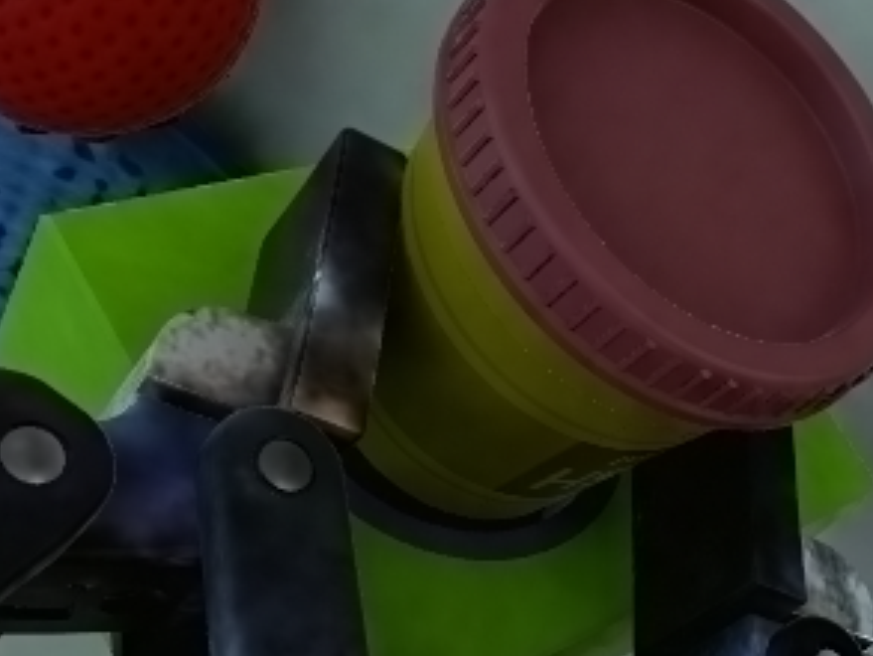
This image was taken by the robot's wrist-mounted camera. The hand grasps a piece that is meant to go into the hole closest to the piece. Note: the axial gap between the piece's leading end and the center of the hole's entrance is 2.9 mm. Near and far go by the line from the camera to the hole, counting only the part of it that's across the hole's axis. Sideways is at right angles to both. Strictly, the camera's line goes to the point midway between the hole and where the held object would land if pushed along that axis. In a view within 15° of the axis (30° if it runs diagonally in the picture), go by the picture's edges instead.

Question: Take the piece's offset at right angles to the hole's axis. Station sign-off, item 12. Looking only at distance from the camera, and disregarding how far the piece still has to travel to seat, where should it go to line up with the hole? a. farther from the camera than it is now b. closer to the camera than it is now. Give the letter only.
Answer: a
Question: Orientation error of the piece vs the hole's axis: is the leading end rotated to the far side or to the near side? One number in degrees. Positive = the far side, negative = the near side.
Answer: 3
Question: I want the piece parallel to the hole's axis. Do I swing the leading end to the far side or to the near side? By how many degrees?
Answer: Near side, 3°
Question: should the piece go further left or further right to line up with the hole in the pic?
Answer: further left
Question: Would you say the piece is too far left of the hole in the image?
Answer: No
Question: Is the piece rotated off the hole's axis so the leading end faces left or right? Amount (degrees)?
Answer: Left, 5°
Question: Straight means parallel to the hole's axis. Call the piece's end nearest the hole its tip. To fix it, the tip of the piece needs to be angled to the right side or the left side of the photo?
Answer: It needs to be angled to the right side.
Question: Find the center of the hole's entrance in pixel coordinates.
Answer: (448,372)
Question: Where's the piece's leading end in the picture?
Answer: (462,376)
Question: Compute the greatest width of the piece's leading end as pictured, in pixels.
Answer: 312 px
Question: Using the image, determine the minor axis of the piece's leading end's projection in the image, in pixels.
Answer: 240 px
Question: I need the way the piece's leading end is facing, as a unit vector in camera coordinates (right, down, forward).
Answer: [-0.54, 0.40, 0.74]
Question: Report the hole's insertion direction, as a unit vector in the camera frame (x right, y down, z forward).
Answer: [-0.49, 0.49, 0.72]
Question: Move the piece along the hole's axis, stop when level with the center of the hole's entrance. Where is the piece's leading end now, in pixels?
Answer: (452,389)
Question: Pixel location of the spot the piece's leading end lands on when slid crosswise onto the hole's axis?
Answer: (458,359)
